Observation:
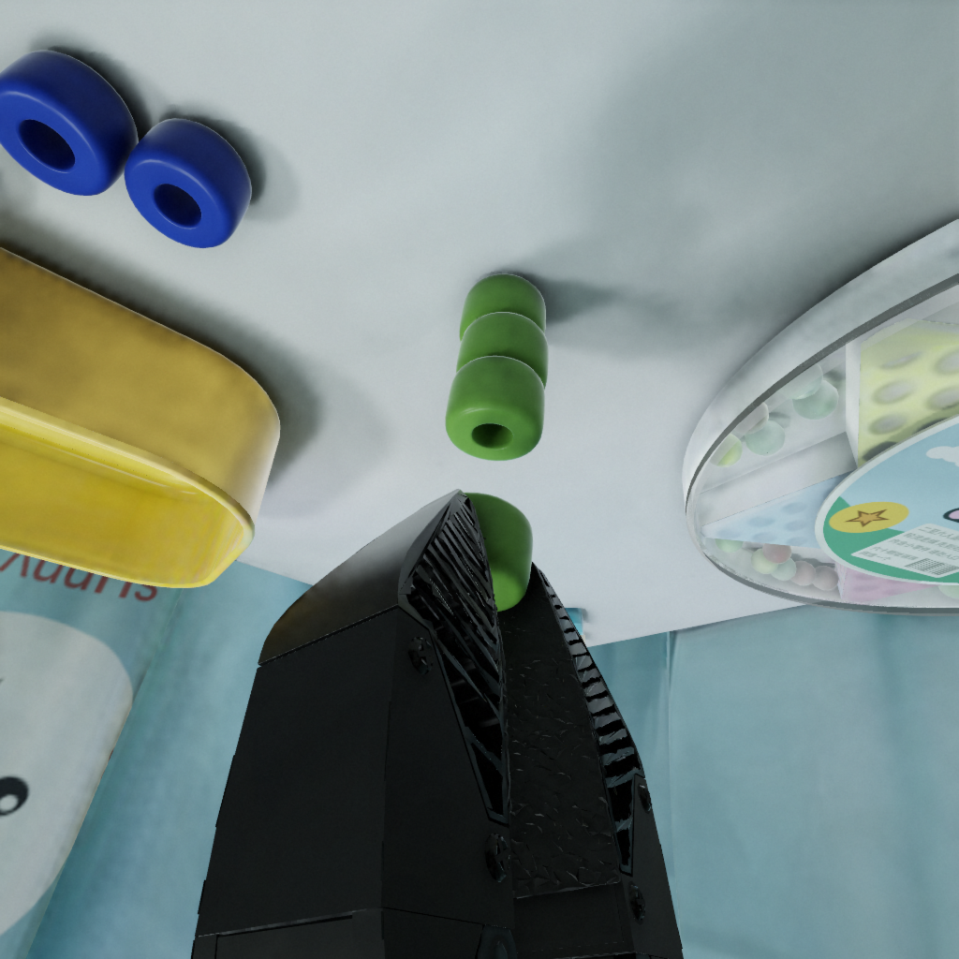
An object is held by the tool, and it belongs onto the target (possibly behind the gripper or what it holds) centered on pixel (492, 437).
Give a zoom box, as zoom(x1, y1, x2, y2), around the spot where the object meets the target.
zoom(410, 390, 620, 600)
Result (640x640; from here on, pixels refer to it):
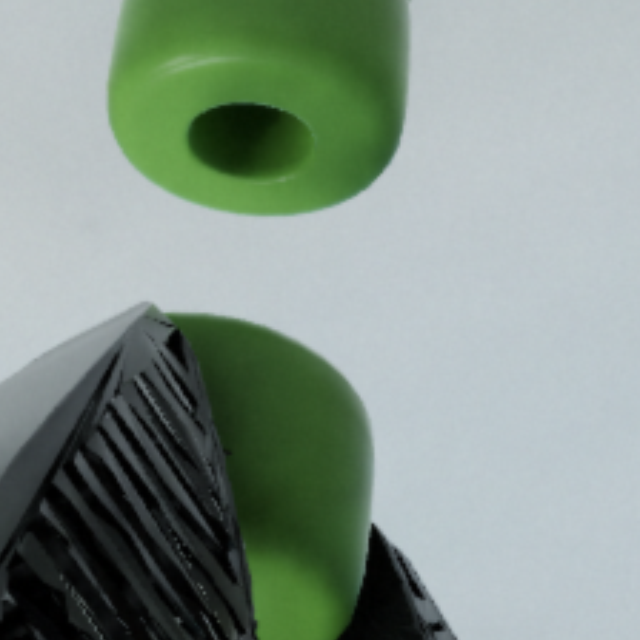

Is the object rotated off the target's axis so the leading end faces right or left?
Right

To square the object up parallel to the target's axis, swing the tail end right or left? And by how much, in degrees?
Right, 3.0 deg

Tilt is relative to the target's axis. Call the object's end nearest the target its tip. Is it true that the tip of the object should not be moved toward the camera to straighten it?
No

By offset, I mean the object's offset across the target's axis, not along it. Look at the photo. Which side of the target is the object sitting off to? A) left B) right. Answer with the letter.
A

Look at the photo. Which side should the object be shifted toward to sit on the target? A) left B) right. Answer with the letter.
B

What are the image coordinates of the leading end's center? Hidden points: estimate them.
(212, 402)

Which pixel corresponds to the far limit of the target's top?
(241, 221)

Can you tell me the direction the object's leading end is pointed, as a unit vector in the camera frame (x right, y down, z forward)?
[0.15, -0.76, 0.63]

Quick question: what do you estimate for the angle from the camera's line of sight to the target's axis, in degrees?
54.1 deg

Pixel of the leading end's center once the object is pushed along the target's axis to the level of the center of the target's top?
(242, 145)

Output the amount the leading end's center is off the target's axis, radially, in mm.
0.8 mm
